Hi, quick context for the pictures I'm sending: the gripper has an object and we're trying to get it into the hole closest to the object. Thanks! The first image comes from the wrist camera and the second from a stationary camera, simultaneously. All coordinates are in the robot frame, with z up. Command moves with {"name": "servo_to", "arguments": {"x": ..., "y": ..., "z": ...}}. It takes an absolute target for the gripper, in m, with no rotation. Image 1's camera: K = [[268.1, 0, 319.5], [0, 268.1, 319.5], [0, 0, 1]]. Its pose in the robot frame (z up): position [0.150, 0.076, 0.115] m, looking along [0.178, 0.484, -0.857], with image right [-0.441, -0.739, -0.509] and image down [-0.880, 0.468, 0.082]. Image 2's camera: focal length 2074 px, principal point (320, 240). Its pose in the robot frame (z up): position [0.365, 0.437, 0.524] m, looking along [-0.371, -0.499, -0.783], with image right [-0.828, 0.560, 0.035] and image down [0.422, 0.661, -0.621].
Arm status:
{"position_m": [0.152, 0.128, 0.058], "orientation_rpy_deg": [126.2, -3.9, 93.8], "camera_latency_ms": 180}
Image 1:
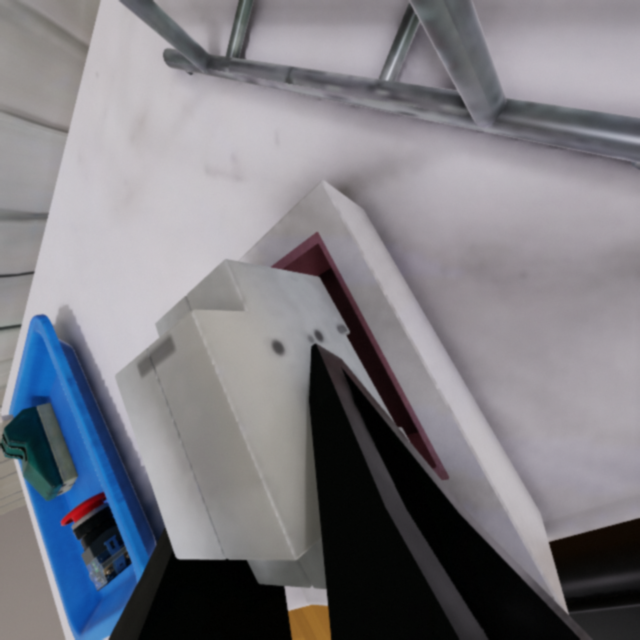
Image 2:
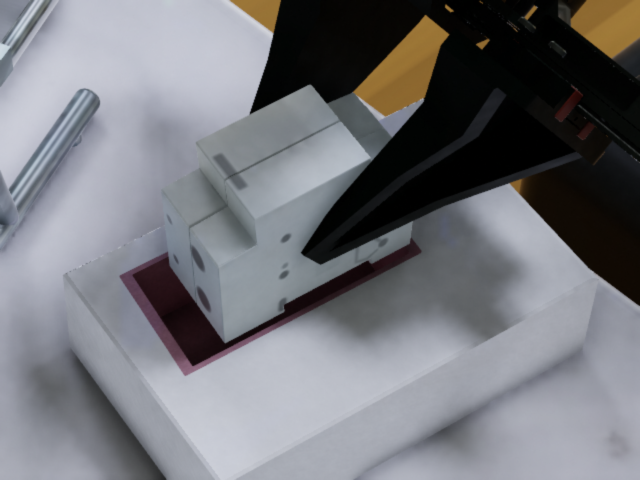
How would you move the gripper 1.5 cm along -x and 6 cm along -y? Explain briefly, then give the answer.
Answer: Now at [0.152, 0.128, 0.058]
Move by [-0.015, -0.060, 0.000]
x: 0.152 - 0.015 = 0.137
y: 0.128 - 0.060 = 0.068
z: 0.058 + 0.000 = 0.058
Answer: {"name": "servo_to", "arguments": {"x": 0.137, "y": 0.068, "z": 0.058}}
